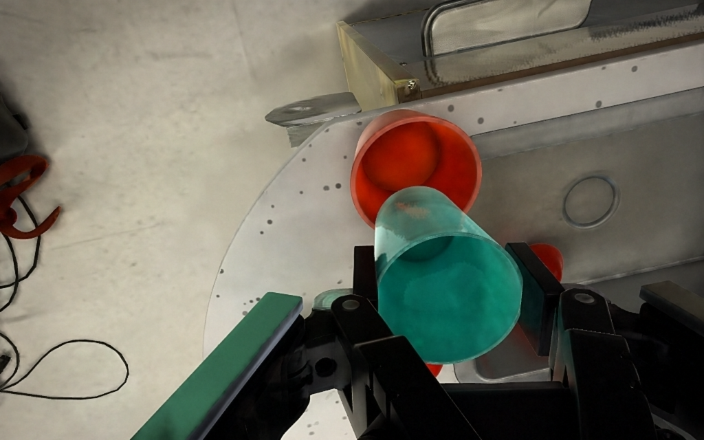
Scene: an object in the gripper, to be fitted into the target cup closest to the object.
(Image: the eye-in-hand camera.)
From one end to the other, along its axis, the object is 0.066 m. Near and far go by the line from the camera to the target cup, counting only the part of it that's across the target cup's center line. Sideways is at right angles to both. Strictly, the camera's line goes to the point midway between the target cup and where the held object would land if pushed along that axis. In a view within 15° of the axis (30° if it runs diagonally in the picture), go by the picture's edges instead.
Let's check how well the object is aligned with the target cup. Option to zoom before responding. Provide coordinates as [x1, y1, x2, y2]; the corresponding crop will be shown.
[280, 100, 590, 410]
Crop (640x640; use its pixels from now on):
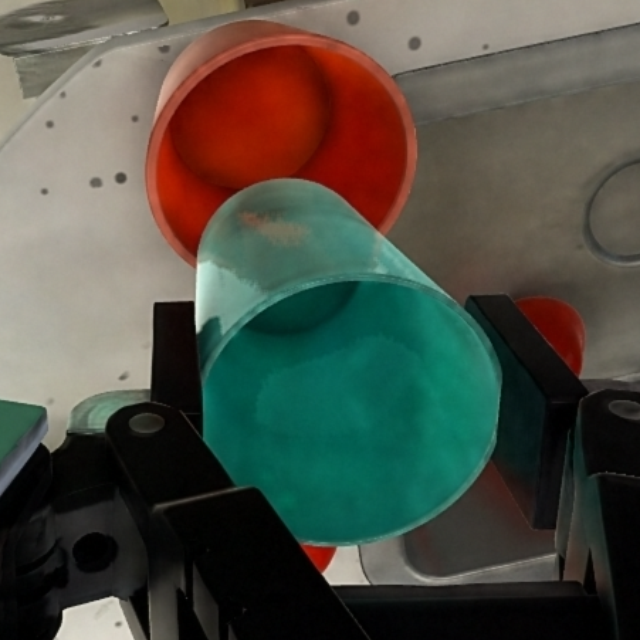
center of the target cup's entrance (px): [282, 170]
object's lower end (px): [281, 257]
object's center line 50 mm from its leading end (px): [327, 368]
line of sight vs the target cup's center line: 25 degrees
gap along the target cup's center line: 4 mm
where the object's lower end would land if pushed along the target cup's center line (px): [277, 249]
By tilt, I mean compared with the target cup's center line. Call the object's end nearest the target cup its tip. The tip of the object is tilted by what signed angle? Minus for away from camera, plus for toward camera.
-6°
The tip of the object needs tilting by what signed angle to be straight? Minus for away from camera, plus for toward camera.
+6°
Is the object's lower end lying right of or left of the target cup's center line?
left
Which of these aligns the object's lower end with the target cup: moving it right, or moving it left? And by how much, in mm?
right, 9 mm
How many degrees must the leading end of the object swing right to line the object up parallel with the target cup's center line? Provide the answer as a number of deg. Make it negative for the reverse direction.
-1
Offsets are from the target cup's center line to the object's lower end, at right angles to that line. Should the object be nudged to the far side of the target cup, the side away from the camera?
No
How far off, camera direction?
16 mm too far from the camera.
